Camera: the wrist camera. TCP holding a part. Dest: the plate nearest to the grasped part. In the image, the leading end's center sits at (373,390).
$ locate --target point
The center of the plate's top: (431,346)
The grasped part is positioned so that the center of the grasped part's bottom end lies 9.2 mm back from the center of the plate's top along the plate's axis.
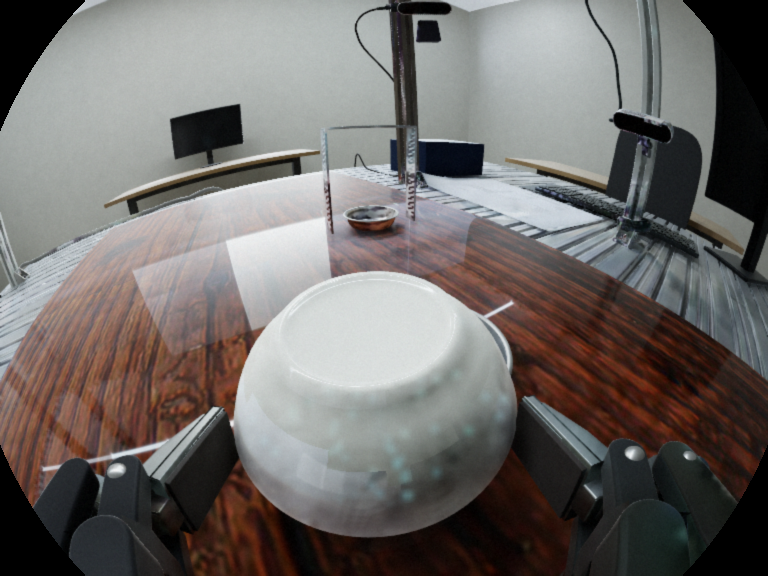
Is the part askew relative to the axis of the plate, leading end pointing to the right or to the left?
right
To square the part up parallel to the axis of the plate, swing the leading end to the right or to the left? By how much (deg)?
left, 2°
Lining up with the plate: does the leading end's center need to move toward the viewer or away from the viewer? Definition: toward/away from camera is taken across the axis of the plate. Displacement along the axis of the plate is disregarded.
away
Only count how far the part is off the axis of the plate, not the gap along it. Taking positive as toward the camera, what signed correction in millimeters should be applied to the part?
-34 mm
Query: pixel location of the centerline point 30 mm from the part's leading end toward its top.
(367,322)
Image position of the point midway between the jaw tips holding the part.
(373,413)
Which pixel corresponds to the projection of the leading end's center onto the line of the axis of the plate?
(433,330)
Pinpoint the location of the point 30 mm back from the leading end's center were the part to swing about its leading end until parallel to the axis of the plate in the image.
(370,323)
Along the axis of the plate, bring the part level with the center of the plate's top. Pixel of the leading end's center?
(374,405)
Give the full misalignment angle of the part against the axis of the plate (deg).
2°
